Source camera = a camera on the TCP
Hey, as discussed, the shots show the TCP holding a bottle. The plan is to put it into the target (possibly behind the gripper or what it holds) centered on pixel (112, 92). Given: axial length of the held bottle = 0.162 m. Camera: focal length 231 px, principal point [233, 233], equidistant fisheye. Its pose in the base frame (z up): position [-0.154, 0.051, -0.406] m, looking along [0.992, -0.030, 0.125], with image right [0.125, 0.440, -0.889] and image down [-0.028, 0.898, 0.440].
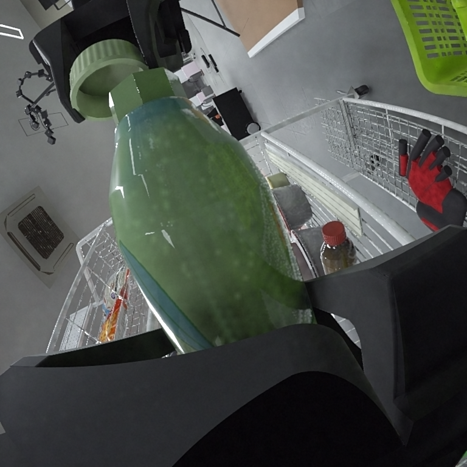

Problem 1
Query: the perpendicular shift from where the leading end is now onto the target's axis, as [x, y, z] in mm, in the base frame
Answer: [-2.5, 0.0, 10.3]
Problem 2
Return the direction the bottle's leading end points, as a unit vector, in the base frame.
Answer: [-0.20, -0.98, -0.08]
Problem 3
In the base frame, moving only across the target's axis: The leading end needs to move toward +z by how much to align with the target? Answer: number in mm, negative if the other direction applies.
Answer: 10
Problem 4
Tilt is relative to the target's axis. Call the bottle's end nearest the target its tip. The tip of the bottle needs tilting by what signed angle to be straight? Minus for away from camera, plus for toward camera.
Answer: -12°
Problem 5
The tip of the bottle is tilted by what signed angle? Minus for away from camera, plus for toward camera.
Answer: +12°
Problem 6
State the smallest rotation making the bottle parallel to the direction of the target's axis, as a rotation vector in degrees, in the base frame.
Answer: [-4, 0, 11]
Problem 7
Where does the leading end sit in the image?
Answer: [143, 90]
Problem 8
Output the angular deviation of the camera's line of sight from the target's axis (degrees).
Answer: 44°
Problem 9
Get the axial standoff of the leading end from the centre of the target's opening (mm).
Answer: 7 mm
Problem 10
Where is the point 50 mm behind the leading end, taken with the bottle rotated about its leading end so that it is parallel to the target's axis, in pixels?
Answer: [197, 213]
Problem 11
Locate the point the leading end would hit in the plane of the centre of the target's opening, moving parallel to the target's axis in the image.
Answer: [138, 80]
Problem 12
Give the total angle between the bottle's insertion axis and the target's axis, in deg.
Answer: 12°
